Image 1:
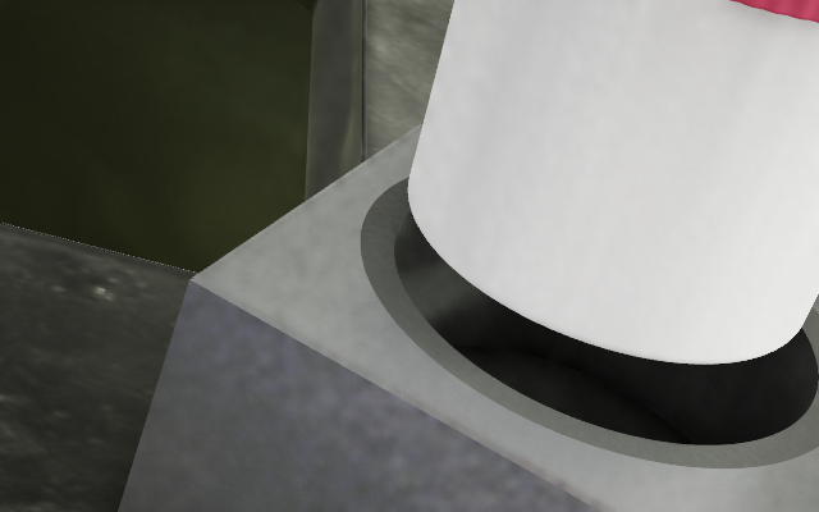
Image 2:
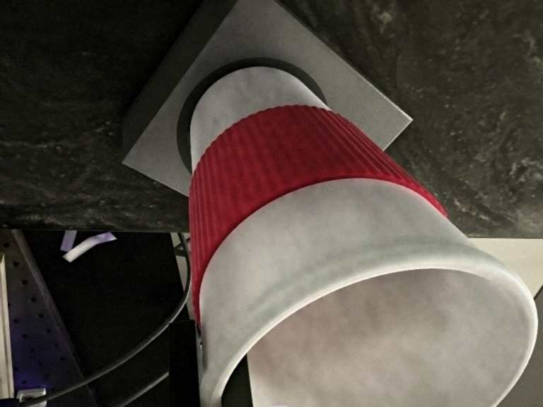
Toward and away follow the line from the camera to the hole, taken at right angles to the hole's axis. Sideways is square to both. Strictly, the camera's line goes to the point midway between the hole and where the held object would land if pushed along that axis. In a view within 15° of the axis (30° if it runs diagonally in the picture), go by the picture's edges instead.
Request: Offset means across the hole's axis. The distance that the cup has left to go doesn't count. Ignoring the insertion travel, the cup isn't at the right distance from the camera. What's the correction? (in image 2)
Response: Move it farther from the camera.

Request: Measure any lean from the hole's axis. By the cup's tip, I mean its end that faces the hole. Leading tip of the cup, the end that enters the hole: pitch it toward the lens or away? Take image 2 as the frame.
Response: Toward the lens
